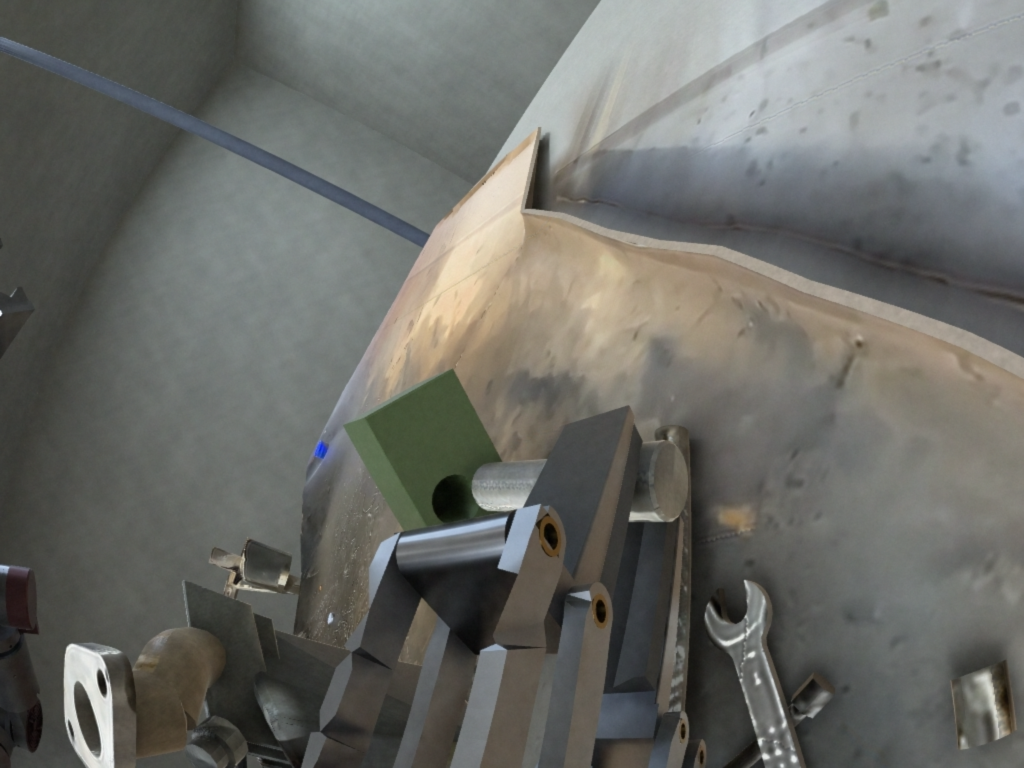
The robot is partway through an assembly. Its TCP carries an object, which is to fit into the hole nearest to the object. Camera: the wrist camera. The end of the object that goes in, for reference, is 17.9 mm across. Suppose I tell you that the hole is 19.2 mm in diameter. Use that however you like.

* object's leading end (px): (489,486)
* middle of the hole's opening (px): (456,500)
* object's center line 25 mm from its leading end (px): (538,485)
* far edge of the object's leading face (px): (506,490)
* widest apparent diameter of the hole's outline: 52 px
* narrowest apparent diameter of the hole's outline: 47 px
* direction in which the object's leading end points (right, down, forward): [-0.71, 0.15, 0.69]
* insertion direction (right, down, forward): [-0.48, 0.13, 0.87]
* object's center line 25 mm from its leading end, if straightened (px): (522,490)
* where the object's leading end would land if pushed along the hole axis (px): (484,486)
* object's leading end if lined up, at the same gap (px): (460,501)
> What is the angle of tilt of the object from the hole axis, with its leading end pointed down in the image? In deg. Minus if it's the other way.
5
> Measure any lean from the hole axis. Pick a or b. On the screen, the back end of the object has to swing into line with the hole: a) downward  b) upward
a
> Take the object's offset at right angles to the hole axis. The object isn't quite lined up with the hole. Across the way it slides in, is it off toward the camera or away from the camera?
away
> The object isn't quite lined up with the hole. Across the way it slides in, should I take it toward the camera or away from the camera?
toward
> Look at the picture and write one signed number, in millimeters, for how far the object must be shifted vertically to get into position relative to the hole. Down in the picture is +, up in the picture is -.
+6.6 mm
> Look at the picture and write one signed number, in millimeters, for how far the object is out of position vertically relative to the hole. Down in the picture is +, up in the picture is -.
-6.6 mm
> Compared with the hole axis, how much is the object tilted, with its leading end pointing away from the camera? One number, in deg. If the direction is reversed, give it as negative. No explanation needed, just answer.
-16
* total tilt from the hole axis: 16°
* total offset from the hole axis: 0.0126 m
